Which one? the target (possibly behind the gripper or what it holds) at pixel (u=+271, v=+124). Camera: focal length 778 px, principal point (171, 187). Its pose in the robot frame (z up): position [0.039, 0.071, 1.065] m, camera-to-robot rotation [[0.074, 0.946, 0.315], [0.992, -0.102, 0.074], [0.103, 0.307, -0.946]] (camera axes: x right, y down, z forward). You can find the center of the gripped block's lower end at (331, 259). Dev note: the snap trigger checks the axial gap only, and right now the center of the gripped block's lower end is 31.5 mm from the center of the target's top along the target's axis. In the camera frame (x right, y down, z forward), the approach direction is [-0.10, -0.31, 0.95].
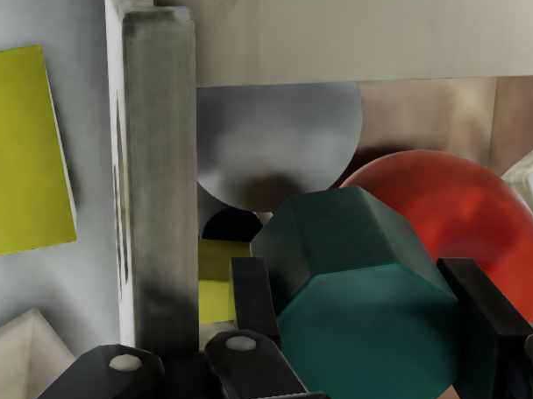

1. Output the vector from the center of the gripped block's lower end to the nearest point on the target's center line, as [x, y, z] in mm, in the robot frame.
[-27.2, -6.7, 0.0]
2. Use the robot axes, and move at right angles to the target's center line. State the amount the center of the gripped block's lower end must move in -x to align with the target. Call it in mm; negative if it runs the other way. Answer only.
27.2
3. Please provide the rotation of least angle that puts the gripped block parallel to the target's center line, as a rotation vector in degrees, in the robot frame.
[-8, -3, 0]
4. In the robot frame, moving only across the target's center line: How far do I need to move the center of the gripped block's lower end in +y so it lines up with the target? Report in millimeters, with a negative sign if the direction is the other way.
-6.7
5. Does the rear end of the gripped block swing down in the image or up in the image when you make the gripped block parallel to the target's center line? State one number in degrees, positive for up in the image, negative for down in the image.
3
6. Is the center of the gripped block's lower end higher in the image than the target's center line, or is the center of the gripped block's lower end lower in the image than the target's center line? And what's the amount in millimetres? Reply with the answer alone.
lower, 26.6 mm
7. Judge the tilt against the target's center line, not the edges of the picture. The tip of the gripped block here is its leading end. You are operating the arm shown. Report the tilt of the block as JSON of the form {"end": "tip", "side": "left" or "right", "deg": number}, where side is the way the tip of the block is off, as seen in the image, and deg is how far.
{"end": "tip", "side": "right", "deg": 8}
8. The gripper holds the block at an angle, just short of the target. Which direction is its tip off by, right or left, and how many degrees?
Right, 8 degrees
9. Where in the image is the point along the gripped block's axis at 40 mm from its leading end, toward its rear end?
(363, 351)
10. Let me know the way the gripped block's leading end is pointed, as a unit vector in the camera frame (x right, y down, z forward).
[0.03, -0.36, 0.93]
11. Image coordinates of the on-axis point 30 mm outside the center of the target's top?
(300, 153)
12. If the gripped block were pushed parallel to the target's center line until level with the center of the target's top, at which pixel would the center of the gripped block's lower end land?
(298, 215)
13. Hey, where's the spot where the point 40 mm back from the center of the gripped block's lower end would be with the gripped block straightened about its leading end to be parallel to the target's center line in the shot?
(392, 340)
